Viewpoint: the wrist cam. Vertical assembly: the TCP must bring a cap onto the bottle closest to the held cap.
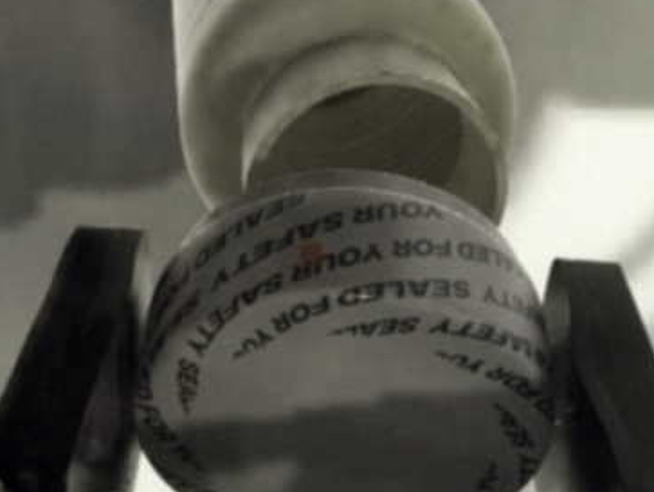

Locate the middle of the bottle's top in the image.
(378, 201)

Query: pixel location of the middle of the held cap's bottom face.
(348, 304)

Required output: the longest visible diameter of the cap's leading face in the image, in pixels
358 px

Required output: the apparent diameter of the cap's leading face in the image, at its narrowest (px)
246 px

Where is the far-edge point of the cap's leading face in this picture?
(392, 411)

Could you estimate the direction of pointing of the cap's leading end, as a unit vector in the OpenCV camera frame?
[0.00, -0.75, 0.66]

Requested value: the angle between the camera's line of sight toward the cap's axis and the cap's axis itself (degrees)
47°

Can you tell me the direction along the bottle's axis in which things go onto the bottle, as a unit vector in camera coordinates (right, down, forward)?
[-0.18, -0.57, 0.80]

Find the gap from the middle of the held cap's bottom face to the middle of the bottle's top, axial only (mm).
24 mm

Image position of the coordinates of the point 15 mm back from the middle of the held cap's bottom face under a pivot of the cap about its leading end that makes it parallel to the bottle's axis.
(372, 391)

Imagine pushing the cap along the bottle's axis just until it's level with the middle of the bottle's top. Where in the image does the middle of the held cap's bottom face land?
(320, 198)

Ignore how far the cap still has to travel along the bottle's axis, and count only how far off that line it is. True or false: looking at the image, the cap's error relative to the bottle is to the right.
False

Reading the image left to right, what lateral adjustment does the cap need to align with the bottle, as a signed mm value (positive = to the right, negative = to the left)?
+7 mm

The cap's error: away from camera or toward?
Toward the camera.

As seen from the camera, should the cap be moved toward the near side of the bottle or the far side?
far

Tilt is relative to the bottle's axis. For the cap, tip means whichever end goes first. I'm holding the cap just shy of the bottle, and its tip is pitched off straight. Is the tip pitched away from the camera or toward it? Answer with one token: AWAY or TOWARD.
TOWARD

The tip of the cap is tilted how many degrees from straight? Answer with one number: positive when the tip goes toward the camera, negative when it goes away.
+11°

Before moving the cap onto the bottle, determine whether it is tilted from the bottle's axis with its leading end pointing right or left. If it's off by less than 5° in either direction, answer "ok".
right

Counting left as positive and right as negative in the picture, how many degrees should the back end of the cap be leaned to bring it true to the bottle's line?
-13°
